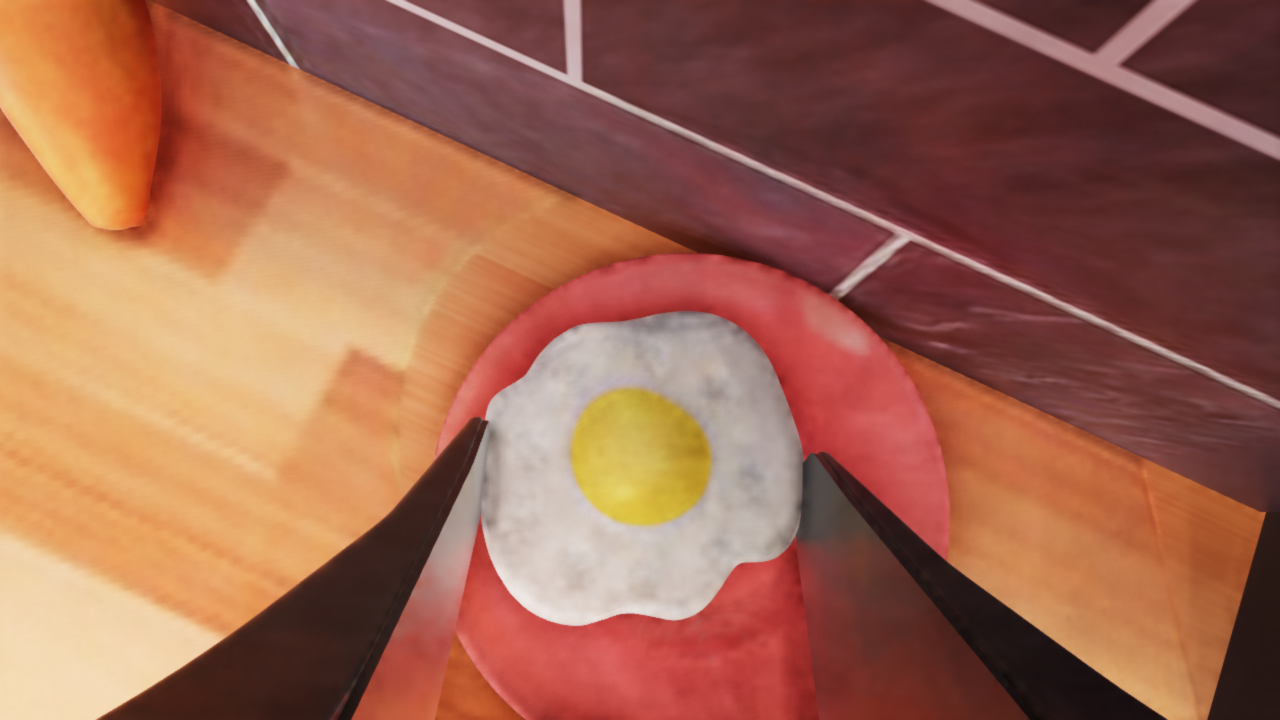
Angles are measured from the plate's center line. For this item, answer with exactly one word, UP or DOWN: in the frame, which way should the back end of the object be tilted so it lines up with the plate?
DOWN

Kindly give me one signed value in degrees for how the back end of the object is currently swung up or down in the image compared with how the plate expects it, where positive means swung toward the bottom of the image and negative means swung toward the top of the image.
-5°

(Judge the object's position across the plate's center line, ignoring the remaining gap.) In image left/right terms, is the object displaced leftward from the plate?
Yes

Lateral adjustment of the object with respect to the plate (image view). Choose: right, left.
Right

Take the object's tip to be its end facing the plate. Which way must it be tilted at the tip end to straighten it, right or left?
right

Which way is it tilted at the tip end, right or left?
left

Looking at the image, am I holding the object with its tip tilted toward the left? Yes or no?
Yes

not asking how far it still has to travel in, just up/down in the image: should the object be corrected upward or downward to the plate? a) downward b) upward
a

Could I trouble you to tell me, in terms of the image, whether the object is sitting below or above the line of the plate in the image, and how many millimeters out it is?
Above, 7.2 mm

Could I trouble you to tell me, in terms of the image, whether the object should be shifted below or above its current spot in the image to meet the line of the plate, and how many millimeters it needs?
Below, 7.2 mm
